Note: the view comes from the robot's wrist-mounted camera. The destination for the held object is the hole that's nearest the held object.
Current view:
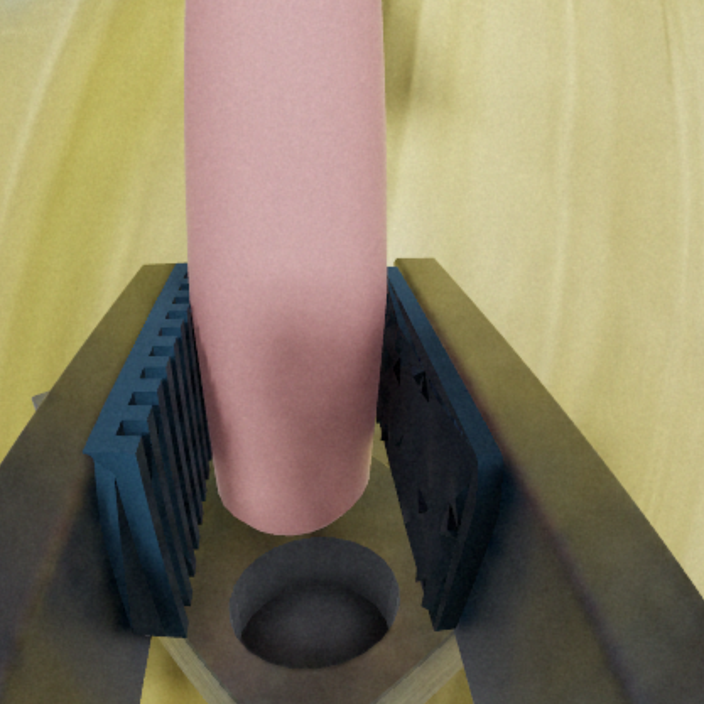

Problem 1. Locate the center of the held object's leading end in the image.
[294, 489]

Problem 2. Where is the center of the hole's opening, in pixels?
[314, 598]

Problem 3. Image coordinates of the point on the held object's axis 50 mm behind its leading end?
[281, 165]

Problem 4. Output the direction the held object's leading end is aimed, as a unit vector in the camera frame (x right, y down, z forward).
[0.02, 0.88, 0.47]

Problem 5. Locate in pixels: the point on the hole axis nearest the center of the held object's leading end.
[314, 563]

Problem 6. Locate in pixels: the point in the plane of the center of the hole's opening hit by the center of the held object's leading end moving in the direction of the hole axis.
[295, 525]

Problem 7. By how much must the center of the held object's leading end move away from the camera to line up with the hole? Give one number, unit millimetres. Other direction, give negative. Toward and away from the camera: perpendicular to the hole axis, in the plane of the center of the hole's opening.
-15

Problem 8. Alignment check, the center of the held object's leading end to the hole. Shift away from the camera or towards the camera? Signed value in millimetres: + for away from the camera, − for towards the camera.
-15

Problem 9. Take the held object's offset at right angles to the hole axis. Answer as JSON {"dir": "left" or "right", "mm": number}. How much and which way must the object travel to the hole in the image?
{"dir": "right", "mm": 3}

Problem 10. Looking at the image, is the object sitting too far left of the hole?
Yes

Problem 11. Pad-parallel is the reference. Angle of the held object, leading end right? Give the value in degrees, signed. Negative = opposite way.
1

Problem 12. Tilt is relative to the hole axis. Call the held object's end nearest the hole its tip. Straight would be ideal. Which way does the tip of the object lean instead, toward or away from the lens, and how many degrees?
Away from the lens, 3°

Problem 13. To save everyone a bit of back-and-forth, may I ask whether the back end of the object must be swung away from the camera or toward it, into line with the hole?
Away

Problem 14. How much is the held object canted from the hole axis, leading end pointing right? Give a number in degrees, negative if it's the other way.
0
